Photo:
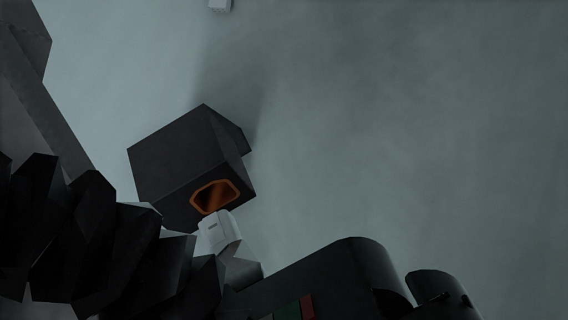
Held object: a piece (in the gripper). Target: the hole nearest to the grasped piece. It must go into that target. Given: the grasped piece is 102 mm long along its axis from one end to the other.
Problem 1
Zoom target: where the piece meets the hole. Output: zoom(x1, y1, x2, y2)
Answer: zoom(170, 170, 270, 270)
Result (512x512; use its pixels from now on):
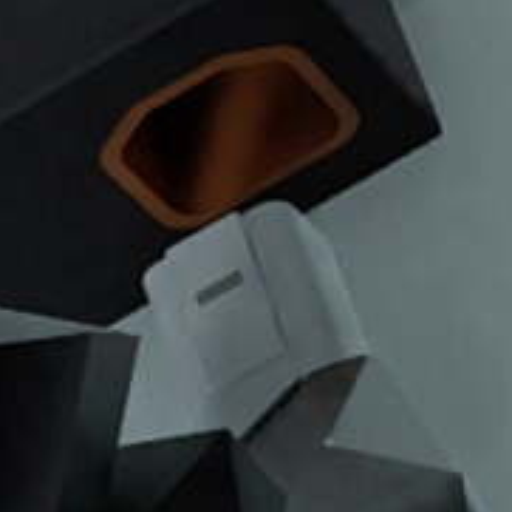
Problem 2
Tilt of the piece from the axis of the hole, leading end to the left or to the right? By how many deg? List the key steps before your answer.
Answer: Leading end at (236, 262)
10 mm back along its center line: (285, 401)
If it were straight, that would be at (282, 397)
The difference has a component of 1.2 px to the right
At about 17.89 px/mm, that's 1.2 / 17.89 = 0.1 mm
Its back end leans asin(0.1 / 10) = 1° that way, so its leading end points to the left
So: 1° left
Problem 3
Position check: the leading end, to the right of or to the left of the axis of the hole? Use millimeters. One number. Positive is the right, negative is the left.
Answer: -2.1
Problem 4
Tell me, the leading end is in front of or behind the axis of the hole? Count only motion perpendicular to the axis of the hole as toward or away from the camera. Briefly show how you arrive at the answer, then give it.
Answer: Leading end at (236, 262), hole at (231, 139)
Gap along the axis ≈ 7.5 mm
Pushed straight in, it lands at (204, 167)
Its miss has a component of 17.6 px away from the viewer
Scale that way ≈ 10.59 px/mm
Offset = 17.6 / 10.59 = 1.7 mm
So: Behind
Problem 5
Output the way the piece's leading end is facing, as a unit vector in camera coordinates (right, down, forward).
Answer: [-0.34, -0.73, 0.60]
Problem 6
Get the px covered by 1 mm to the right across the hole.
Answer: 16.9
